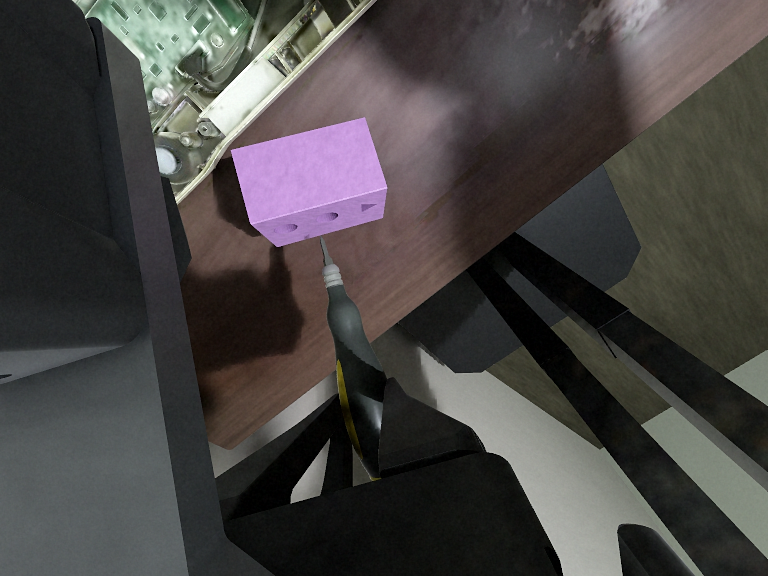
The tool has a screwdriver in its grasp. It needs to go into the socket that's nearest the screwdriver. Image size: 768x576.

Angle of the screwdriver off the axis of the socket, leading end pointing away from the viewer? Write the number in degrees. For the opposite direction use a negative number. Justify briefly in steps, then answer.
If it were straight, the screwdriver would be seen about 71° from end-on
It's seen about 71° from end-on
Its tail end leans 71 - 71 = 0°
So: 0
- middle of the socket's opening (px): x=326, y=217
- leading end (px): x=320, y=235
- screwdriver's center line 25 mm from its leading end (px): x=335, y=287
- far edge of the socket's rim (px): x=327, y=221
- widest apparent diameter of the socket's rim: 24 px
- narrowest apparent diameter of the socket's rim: 9 px
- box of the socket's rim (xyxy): [315, 212, 338, 222]
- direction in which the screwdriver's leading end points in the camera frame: [-0.29, -0.95, 0.11]
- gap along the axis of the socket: 6.6 mm
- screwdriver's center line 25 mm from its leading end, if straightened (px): x=335, y=287
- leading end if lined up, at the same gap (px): x=330, y=231
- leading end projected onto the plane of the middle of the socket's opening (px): x=316, y=222
